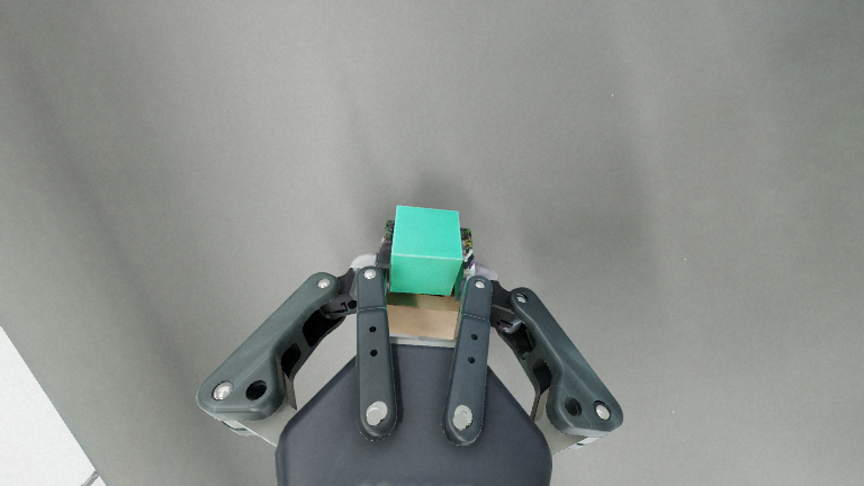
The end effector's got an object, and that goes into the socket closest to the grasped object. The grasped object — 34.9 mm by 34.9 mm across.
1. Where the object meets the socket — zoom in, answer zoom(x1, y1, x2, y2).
zoom(340, 200, 500, 360)
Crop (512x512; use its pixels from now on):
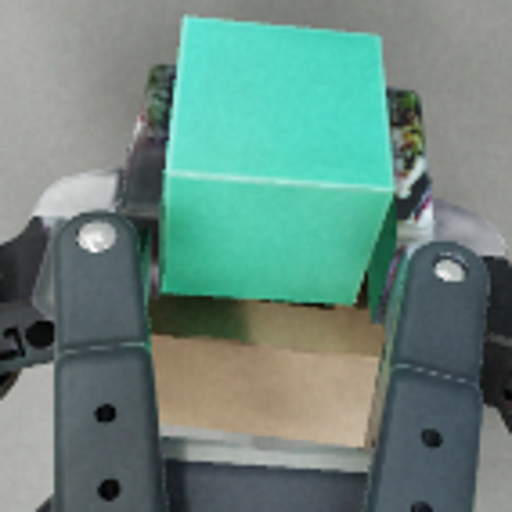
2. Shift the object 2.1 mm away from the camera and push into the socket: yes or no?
No. Tilt the object's back end 7° away from the camera, pivoting on its leading end. Twist it 4° clockwise, as seen from its back end. Then make that move, and guide it straight in.
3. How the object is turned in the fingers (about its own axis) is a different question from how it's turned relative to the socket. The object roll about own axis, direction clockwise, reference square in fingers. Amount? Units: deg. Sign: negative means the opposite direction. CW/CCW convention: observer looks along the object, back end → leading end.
-2
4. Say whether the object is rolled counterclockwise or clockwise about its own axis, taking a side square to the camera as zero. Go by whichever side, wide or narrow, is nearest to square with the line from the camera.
Counterclockwise
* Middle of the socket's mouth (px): [259, 226]
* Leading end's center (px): [260, 220]
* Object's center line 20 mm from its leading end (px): [272, 155]
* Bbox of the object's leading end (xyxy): [160, 143, 354, 306]
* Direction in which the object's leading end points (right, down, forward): [-0.13, 0.64, 0.75]
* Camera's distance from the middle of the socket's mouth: 17.7 cm
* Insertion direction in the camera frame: [-0.14, 0.73, 0.67]
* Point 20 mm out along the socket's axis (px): [271, 154]
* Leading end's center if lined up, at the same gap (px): [261, 212]
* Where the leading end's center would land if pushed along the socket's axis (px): [258, 235]
